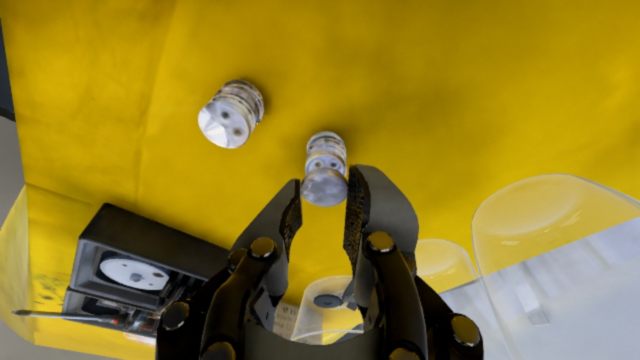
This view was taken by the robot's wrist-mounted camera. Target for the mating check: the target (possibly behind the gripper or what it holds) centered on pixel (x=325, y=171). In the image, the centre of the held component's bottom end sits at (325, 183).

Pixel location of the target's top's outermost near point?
(326, 154)
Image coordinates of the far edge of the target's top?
(325, 187)
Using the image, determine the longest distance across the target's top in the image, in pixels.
42 px
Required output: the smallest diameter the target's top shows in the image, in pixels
32 px
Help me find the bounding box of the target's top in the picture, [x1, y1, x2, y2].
[304, 154, 346, 186]
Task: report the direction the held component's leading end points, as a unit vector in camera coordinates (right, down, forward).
[0.05, -0.69, 0.72]
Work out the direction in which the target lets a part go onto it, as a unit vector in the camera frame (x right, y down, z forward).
[0.03, -0.67, 0.74]
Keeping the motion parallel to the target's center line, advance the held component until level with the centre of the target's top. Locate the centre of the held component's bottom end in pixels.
(325, 164)
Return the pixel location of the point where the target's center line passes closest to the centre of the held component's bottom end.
(325, 190)
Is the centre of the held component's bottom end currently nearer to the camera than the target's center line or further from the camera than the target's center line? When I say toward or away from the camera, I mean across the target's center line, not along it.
Nearer
